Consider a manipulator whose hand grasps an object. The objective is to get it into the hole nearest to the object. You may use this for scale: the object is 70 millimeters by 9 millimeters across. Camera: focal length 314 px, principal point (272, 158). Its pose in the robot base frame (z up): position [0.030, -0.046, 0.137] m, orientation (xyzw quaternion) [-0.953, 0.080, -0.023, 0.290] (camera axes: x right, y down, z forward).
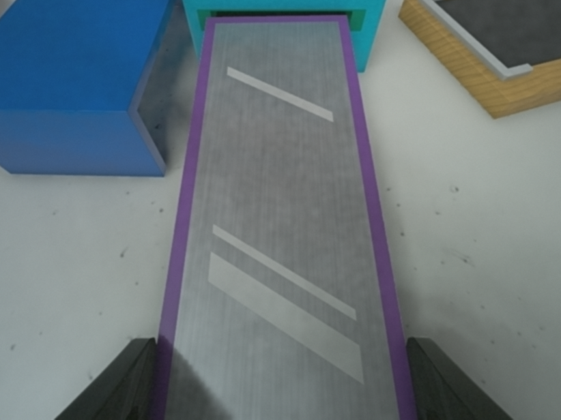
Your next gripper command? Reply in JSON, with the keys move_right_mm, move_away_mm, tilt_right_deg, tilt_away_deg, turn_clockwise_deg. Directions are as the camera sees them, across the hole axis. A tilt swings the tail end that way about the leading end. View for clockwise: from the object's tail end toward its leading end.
{"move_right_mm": 2.3, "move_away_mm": -0.1, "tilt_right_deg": -1, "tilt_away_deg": -5, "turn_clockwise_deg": 0}
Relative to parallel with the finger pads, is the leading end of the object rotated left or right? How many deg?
0°
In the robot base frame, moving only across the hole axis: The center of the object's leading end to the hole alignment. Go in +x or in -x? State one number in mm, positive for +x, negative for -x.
2
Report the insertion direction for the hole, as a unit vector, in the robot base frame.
[0.18, 0.98, 0.00]
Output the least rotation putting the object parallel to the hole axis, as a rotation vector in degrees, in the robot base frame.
[-5, 1, -1]
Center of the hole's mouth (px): (281, 20)
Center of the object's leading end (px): (276, 23)
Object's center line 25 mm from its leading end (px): (277, 58)
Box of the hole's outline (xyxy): [210, 11, 352, 29]
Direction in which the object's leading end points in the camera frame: [0.00, -0.88, 0.48]
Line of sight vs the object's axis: 38°
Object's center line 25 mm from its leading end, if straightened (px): (276, 55)
